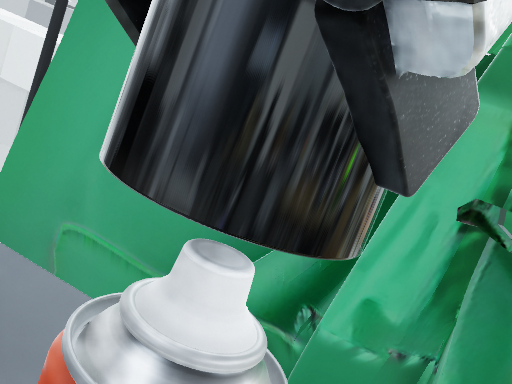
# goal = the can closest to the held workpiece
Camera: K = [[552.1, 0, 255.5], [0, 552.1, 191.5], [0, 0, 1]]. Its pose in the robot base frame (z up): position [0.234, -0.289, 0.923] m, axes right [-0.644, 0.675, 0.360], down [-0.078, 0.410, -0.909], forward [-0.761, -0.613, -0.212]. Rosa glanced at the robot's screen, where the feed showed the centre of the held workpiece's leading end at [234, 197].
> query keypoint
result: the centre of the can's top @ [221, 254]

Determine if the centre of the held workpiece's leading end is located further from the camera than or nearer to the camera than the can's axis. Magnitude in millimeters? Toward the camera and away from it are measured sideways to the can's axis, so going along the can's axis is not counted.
Nearer, 2.3 mm
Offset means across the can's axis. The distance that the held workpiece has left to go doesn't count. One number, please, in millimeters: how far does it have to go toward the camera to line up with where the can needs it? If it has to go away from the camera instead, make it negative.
-2.3 mm
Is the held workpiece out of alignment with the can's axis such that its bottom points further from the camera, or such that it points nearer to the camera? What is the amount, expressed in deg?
Nearer, 1°
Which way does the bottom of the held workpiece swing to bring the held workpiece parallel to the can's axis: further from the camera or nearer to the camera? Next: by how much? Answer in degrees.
Further, 1°
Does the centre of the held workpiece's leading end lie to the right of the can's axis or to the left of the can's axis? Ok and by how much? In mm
Left, 1.7 mm
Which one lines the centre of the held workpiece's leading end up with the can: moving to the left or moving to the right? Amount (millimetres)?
Right, 1.7 mm
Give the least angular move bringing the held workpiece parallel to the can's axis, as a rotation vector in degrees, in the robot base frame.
[-1, 1, 0]
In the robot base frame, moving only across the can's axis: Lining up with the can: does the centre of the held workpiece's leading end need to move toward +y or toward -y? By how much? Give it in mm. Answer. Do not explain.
-y, 0.2 mm
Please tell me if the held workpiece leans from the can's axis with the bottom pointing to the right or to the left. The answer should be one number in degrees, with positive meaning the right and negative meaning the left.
1
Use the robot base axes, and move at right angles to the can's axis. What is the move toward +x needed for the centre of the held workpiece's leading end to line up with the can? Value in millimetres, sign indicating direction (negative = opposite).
-2.9
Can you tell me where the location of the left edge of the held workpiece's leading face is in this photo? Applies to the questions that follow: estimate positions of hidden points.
[106, 148]
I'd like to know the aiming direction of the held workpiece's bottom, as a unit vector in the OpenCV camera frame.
[-0.35, 0.92, 0.19]
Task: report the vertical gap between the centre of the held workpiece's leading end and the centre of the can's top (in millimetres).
12.7 mm
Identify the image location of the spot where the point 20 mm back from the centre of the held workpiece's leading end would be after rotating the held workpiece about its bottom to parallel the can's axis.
[271, 101]
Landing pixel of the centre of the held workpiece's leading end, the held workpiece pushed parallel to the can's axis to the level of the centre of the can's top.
[212, 254]
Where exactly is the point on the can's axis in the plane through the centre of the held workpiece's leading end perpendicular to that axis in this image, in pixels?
[243, 198]
